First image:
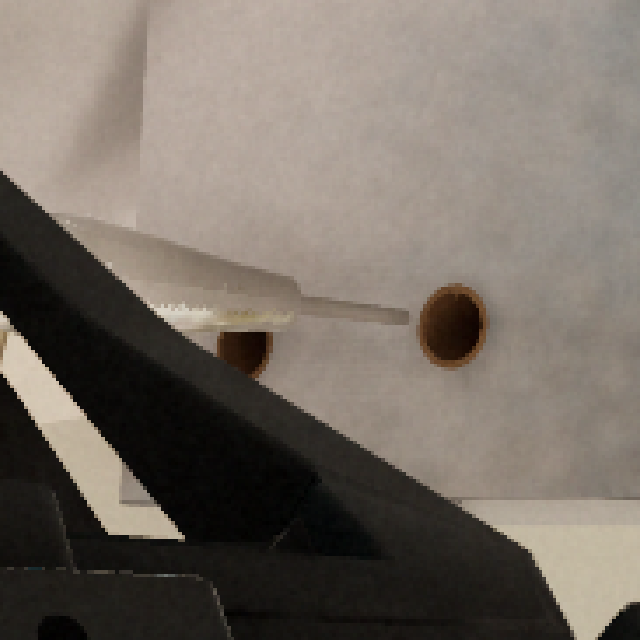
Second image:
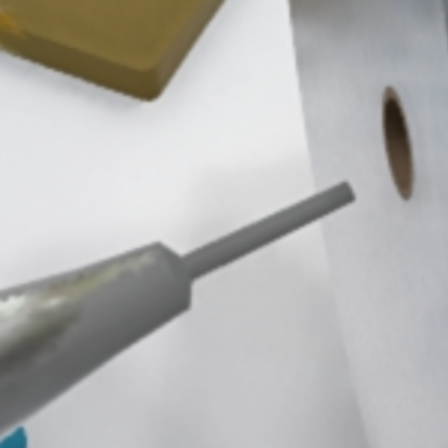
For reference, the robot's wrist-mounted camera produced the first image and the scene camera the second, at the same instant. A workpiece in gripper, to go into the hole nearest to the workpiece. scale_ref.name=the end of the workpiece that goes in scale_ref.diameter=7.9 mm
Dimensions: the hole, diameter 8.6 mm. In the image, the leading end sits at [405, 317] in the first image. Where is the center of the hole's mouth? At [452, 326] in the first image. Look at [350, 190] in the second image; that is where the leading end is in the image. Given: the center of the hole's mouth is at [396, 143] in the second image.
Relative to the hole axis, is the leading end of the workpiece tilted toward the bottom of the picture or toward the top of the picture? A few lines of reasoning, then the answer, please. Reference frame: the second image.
Leading end at [350, 190]
30 mm back along its center line: [53, 332]
If it were straight, that would be at [26, 242]
The difference has a component of 92.8 px toward the bottom of the picture
At about 11.98 px/mm, that's 92.8 / 11.98 = 7.7 mm
Its back end leans asin(7.7 / 30) = 15° that way, so its leading end points toward the top of the picture
=> Up

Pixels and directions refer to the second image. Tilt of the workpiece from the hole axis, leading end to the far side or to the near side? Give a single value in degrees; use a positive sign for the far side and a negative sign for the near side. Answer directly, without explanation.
2
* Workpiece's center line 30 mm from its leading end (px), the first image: [198, 293]
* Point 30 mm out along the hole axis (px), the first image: [295, 285]
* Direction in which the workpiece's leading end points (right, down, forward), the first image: [0.86, 0.17, 0.49]
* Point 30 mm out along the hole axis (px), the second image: [71, 193]
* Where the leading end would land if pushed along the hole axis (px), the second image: [401, 182]
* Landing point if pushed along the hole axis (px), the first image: [429, 323]

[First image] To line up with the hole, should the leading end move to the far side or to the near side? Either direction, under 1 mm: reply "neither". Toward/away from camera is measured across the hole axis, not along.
Near side

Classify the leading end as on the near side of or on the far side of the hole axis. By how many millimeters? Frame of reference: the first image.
Far side, 3.6 mm
